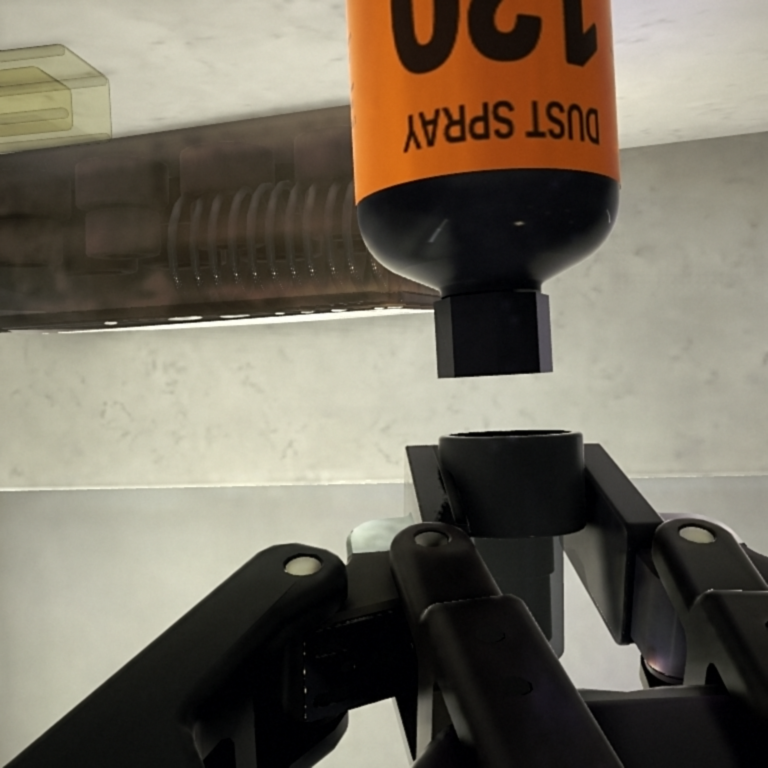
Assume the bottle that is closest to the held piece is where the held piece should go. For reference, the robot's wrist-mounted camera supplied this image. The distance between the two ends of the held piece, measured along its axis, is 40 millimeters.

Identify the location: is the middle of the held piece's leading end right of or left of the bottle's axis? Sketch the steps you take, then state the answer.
Leading end at (509, 433), bottle at (494, 375)
Gap along the axis ≈ 10.6 mm
Pushed straight on, it lands at (506, 374)
Its miss has a component of 12.2 px right
Scale that way ≈ 5.55 px/mm
Offset = 12.2 / 5.55 = 2.2 mm
Final answer: Right

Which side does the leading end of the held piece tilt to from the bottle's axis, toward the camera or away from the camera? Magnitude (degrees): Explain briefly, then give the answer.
Leading end at (509, 433)
20 mm back along its center line: (513, 543)
If it were straight, that would be at (515, 543)
The difference has a component of 0.5 px toward the camera
At about 1.09 px/mm, that's 0.5 / 1.09 = 0.5 mm
Its rear end leans asin(0.5 / 20) = 1° that way, so its leading end points away from the camera
Final answer: Away, 1°

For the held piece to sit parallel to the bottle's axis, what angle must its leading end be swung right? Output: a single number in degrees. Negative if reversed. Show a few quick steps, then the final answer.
Leading end at (509, 433)
20 mm back along its center line: (513, 543)
If it were straight, that would be at (515, 543)
The difference has a component of 1.8 px left
At about 5.57 px/mm, that's 1.8 / 5.57 = 0.3 mm
Its rear end leans asin(0.3 / 20) = 1° that way, so its leading end points right
Final answer: -1

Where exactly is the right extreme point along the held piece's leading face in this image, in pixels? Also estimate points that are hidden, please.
(582, 431)

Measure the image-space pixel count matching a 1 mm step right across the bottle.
5.5

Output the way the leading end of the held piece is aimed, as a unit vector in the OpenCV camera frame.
[-0.04, -1.00, 0.01]

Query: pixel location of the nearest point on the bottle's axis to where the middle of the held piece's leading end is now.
(497, 433)
